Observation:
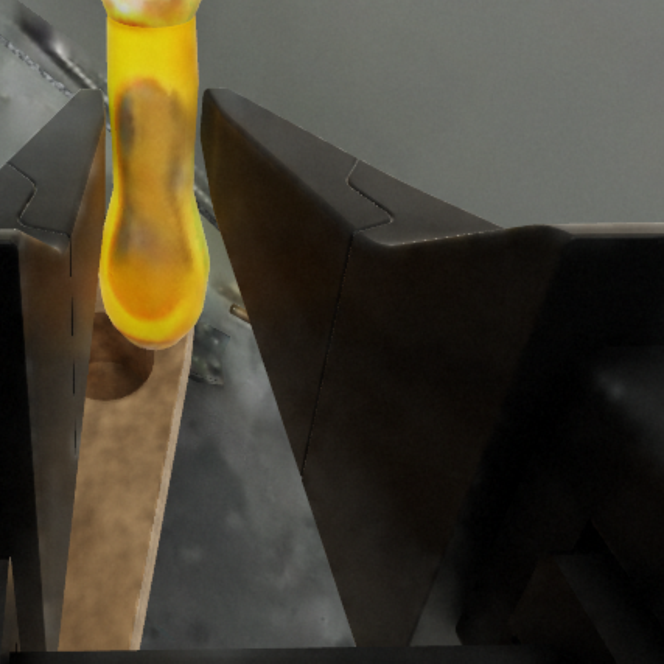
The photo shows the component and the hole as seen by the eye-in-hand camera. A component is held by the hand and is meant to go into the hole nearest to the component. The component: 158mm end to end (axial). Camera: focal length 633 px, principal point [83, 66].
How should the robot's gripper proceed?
Swing the component's rear end 8 deg towards the camera, pivoting on its leading end. Shift the component 10.3 mm left and 7.9 mm away from the camera. Then push it straight in.

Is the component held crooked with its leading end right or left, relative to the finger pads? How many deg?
Right, 1 deg
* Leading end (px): [152, 328]
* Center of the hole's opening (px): [103, 352]
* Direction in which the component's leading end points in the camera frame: [0.03, 0.93, 0.38]
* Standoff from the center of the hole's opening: 19.8 mm
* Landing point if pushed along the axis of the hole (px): [149, 387]
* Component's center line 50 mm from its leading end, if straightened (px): [160, 127]
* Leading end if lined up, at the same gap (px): [102, 294]
